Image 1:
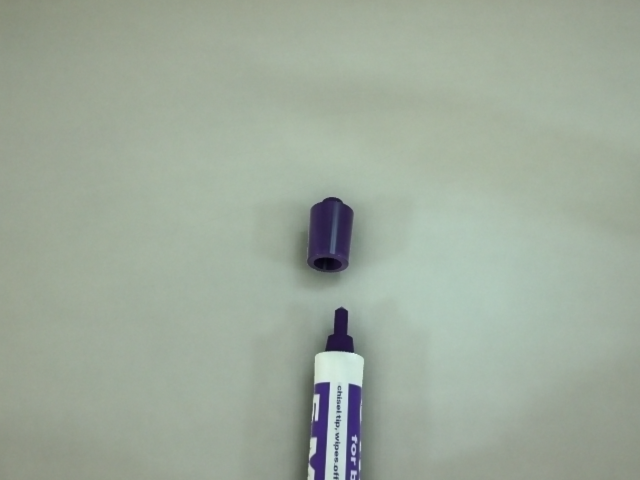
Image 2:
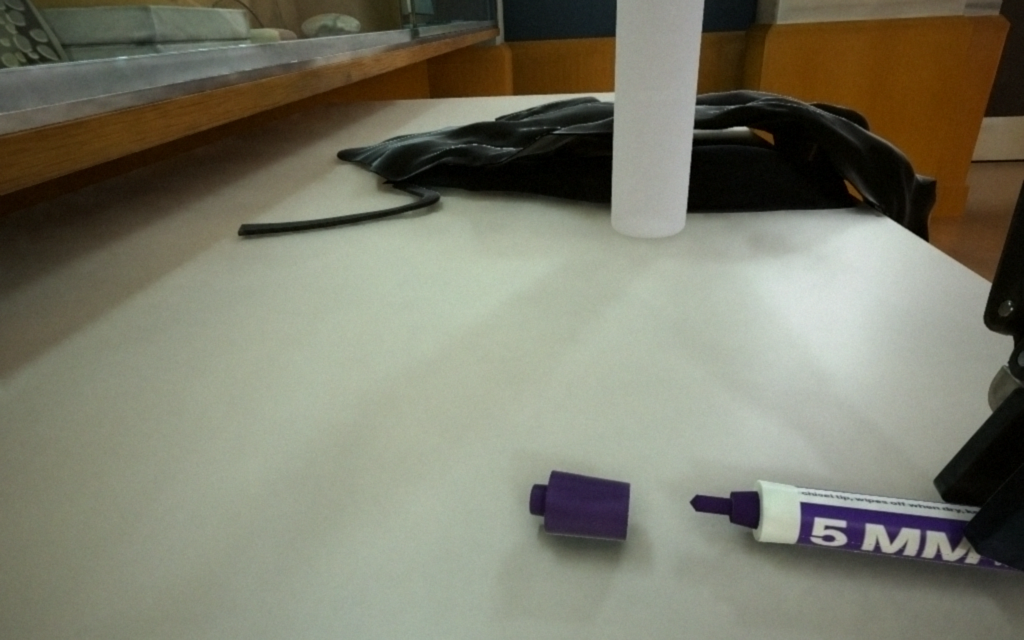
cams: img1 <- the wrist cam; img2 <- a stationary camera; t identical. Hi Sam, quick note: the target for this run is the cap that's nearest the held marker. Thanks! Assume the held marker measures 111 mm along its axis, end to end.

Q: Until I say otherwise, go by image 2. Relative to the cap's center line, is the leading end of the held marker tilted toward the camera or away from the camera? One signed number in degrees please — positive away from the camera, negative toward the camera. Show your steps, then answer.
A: If it were straight, the held marker would be seen about 95° from end-on
It's seen about 96° from end-on
Its back end leans 96 - 95 = 1° away from the camera, so its leading end points toward the camera
So: -1
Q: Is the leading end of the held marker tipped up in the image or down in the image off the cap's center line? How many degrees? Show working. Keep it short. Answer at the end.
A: Leading end at (689, 502)
50 mm back along its center line: (872, 523)
If it were straight, that would be at (873, 525)
The difference has a component of 1.4 px up in the image
At about 3.7 px/mm, that's 1.4 / 3.7 = 0.4 mm
Its back end leans asin(0.4 / 50) = 0° that way
So: 0 deg
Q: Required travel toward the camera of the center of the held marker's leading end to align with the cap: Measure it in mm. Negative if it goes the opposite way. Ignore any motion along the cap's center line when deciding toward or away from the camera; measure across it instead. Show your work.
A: Image 2: leading end at (689, 502), cap at (628, 511)
Image 1: leading end at (341, 306), cap at (327, 263)
Let g be the gap along the axis, d the offset away from image 2's camera, and s the offset downward in image 2
s ≈ -5.0 mm
In image 2 it looks 17.4 mm out along the axis: 1.0 g = 17.4
In image 1 it looks 6.5 mm across the axis (right is positive): 0.75 d - 0.66 s = 6.5
Solving: g = 17.4 mm, d = 4.3 mm
So: 4.3
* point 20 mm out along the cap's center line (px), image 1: (323, 312)
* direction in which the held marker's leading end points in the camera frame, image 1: [0.07, -0.87, 0.49]
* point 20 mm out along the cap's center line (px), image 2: (699, 521)
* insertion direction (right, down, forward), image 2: [-0.98, -0.07, 0.21]
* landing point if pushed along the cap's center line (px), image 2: (630, 494)
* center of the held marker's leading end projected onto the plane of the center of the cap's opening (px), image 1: (344, 264)
